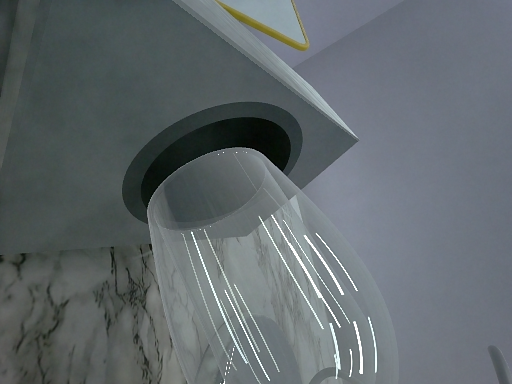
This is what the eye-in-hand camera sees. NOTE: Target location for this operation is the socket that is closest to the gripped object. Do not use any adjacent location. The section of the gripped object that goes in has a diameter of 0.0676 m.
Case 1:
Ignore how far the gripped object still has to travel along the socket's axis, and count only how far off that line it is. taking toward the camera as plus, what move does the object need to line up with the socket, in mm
+3.2 mm
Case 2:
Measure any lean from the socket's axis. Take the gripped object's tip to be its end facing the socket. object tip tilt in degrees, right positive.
-4
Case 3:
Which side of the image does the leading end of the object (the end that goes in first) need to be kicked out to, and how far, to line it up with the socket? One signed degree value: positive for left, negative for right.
-4°
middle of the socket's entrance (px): (223,179)
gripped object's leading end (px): (214,195)
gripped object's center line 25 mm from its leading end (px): (238,240)
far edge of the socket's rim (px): (235,209)
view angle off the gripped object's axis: 60°
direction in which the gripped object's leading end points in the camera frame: [-0.49, -0.75, 0.44]
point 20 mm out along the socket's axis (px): (240,215)
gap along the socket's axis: 0.0035 m
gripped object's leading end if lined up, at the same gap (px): (226,185)
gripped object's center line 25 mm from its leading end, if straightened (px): (235,242)
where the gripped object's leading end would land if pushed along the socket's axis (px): (211,189)
